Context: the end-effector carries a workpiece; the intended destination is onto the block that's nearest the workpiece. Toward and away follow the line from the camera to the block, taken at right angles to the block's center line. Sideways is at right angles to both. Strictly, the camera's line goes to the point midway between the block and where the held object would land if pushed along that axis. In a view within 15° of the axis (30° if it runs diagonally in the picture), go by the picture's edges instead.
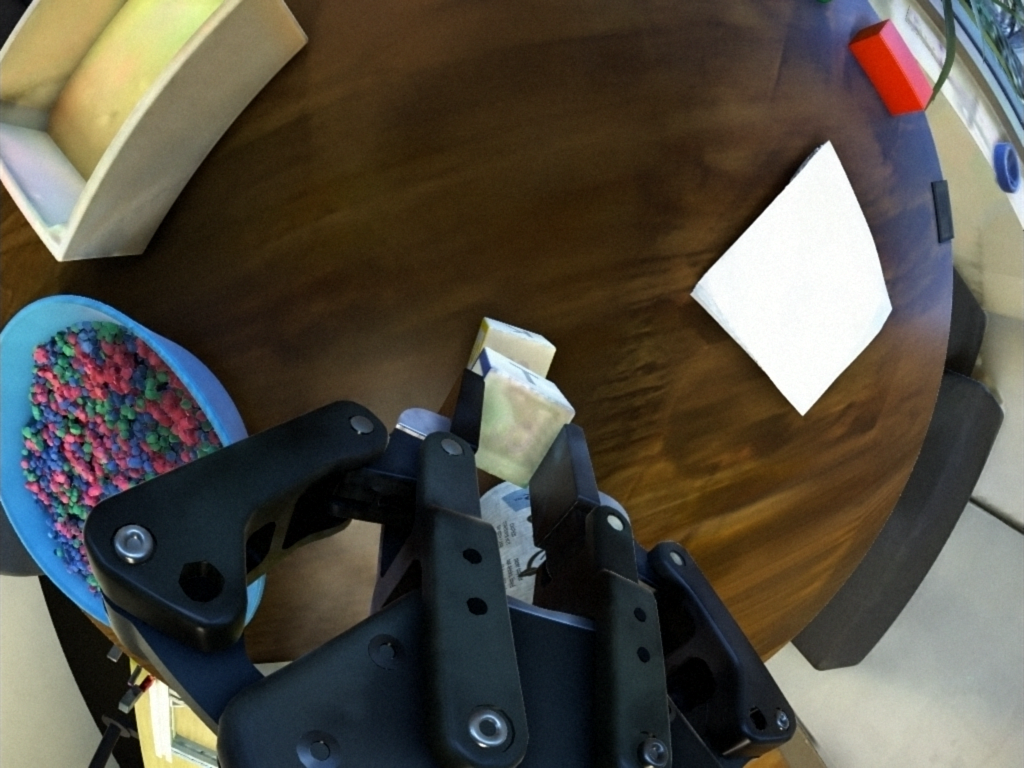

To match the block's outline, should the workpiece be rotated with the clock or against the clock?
against
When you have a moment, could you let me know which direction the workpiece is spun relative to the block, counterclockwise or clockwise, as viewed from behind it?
Clockwise
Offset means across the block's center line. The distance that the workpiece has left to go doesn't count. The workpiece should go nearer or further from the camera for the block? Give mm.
Nearer, 1.6 mm.
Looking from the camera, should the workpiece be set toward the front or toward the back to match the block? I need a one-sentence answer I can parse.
It should be set toward the front.
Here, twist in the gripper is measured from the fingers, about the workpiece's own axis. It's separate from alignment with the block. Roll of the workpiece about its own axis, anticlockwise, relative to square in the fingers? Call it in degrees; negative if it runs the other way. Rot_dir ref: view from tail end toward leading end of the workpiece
-1
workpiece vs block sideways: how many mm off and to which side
8.9 mm, left
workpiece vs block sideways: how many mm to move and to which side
8.9 mm, right
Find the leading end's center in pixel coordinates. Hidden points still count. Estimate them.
(499, 400)
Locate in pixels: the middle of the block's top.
(511, 370)
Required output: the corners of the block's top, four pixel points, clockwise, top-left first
(488, 325), (557, 347), (533, 413), (465, 394)
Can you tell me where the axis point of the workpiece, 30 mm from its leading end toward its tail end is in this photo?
(510, 430)
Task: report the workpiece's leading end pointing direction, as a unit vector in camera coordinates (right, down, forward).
[-0.13, -0.27, 0.95]
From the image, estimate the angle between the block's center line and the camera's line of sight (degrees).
16 degrees
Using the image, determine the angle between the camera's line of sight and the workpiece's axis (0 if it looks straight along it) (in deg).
19 degrees
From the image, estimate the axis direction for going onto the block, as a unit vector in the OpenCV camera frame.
[-0.14, -0.27, 0.95]
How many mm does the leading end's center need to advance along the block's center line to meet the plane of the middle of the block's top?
21.9 mm
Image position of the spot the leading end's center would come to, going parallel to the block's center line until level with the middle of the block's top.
(493, 383)
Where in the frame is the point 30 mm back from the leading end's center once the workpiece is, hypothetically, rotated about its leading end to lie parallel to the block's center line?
(511, 430)
